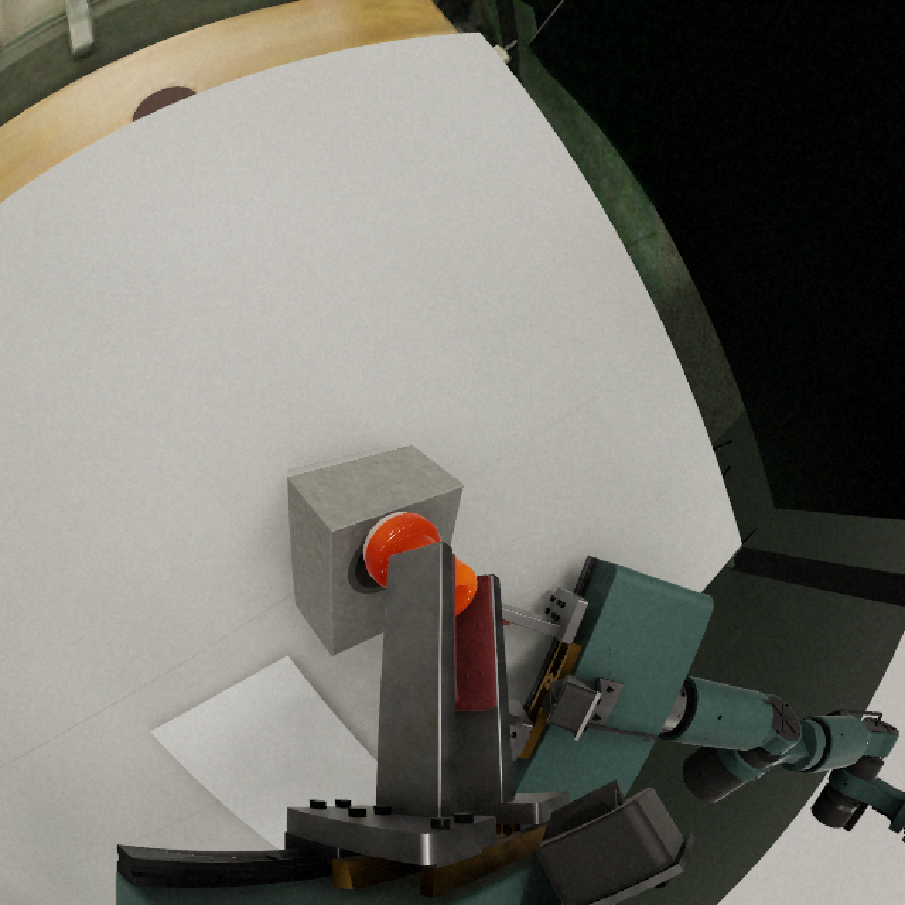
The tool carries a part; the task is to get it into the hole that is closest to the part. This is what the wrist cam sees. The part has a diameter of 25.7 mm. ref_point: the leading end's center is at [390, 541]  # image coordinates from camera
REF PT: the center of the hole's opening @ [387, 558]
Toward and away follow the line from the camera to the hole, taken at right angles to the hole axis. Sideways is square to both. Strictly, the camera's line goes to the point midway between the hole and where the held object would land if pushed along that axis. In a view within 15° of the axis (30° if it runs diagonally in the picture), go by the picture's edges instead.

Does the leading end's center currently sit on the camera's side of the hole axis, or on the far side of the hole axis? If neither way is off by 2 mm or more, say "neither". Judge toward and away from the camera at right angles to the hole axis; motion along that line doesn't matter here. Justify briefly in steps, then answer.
Leading end at [390, 541], hole at [387, 558]
Gap along the axis ≈ 3.6 mm
Pushed straight in, it lands at [384, 534]
Its miss has a component of 18.8 px towards the camera
Scale that way ≈ 1.71 px/mm
Offset = 18.8 / 1.71 = 11.0 mm
Answer: camera's side

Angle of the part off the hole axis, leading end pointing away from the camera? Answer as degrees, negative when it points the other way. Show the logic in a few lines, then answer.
If it were straight, the part would be seen about 54° from end-on
It's seen about 44° from end-on
Its back end leans 54 - 44 = 10° towards the camera, so its leading end points away from the camera
Answer: 10
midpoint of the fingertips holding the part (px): [447, 570]
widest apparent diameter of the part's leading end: 66 px
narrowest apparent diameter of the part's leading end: 48 px
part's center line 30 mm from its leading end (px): [446, 587]
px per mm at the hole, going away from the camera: 1.6
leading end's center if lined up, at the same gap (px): [393, 564]
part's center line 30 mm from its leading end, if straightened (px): [449, 598]
